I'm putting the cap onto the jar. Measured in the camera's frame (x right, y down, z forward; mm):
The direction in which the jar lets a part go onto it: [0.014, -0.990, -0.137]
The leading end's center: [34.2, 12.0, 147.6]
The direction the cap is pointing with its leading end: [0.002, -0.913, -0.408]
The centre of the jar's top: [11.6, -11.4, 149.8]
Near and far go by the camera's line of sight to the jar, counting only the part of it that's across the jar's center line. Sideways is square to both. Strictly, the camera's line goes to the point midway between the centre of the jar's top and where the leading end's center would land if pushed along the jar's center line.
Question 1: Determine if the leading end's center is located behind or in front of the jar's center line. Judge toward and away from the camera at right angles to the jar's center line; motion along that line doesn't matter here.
in front
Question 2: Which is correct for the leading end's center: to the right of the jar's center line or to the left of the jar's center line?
right
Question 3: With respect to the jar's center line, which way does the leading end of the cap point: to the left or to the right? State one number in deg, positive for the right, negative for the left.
2
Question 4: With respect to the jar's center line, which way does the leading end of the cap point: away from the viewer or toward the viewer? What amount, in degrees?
16° toward
